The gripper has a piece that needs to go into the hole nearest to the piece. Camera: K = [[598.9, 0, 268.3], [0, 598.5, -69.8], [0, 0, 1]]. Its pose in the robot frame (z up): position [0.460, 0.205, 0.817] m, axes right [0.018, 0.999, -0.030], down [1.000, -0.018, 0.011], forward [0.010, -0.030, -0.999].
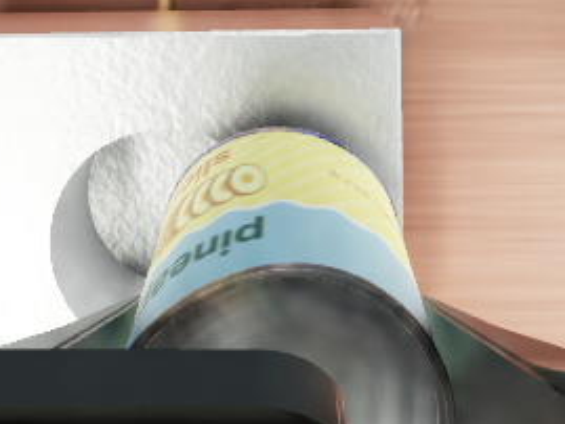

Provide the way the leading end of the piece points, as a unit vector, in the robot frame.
[-0.12, 0.00, -0.99]
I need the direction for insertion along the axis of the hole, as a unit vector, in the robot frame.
[0.00, 0.00, -1.00]
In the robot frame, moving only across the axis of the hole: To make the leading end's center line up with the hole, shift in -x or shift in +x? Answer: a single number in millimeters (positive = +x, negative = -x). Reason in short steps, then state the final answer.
Move right ≈ -31.4 mm, along [0.22, 0.98, 0.00]
Move away from the camera ≈ 11.5 mm, along [0.98, -0.22, 0.00]
x: -31.4 × 0.22 + 11.5 × 0.98 = 4.4 mm
Final answer: 4.4
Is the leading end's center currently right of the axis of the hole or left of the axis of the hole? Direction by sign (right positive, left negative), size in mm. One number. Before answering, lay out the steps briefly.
Leading end at x=280, y=238, hole at x=163, y=244
Gap along the axis ≈ 5.1 mm
Pushed straight in, it lands at x=280, y=228
Its miss has a component of 111.3 px right
Scale that way ≈ 3.54 px/mm
Offset = 111.3 / 3.54 = 31.4 mm
Final answer: 31.4
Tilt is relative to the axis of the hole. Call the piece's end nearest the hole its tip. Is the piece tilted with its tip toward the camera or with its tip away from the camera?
It's tilted 7° with its tip toward the camera.
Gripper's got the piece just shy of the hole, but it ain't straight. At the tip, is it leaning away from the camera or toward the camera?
Toward
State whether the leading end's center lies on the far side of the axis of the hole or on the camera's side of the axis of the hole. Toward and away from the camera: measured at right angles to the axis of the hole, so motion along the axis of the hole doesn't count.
Camera's side
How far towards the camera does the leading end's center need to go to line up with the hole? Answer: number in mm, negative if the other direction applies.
-11.5
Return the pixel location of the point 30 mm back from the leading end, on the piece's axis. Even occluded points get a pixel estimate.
x=279, y=324
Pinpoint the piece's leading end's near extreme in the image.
x=304, y=128
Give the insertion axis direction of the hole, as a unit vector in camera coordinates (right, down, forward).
[0.03, -0.01, 1.00]
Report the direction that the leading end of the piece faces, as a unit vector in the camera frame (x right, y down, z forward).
[0.02, -0.14, 0.99]
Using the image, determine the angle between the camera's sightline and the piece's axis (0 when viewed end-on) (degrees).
35 deg
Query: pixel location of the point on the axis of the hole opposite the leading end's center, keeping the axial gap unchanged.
x=159, y=254
